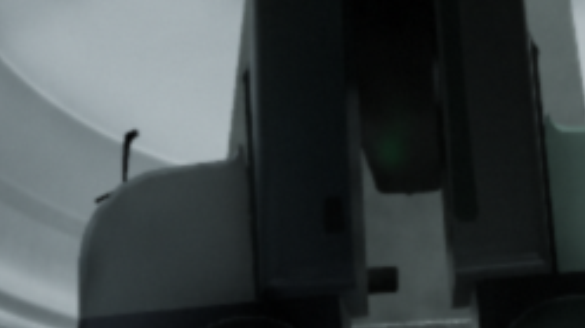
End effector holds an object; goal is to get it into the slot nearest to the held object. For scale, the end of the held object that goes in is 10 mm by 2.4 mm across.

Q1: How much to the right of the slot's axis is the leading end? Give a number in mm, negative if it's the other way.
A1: 8.7

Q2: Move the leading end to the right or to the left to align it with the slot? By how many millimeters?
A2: 8.7 mm left

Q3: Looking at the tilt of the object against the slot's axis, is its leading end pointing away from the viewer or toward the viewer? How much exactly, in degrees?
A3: 15° away

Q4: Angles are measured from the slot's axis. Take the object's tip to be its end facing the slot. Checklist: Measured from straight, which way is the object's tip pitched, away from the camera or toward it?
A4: The tip is pitched 15° away from the camera.

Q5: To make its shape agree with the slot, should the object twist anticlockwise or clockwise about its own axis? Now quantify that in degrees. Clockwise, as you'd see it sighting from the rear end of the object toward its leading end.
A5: 1° anticlockwise

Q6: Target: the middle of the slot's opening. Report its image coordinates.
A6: [354, 282]

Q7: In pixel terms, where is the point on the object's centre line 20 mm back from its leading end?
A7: [401, 123]

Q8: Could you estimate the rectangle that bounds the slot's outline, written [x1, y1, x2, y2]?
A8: [309, 266, 398, 298]

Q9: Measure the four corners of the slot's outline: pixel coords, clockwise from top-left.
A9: [310, 271], [398, 266], [398, 293], [309, 298]

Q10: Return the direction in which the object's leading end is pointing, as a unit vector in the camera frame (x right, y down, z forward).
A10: [0.02, 0.51, 0.86]

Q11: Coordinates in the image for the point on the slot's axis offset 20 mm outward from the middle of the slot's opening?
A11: [337, 194]

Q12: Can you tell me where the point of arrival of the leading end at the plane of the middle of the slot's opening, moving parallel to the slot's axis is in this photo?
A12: [420, 273]

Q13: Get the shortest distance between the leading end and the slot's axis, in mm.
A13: 8.7
